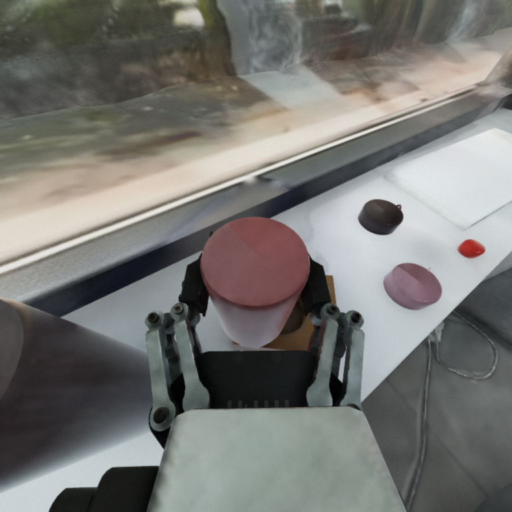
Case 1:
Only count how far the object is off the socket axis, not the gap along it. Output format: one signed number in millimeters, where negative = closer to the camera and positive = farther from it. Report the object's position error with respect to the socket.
-28.5
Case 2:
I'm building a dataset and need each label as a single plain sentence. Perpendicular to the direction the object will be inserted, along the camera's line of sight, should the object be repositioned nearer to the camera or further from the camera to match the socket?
It should be repositioned further from the camera.
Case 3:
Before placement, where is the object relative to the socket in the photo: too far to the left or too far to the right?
It's too far to the left.
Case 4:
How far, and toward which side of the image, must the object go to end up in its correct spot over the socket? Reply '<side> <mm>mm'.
right 30.0mm
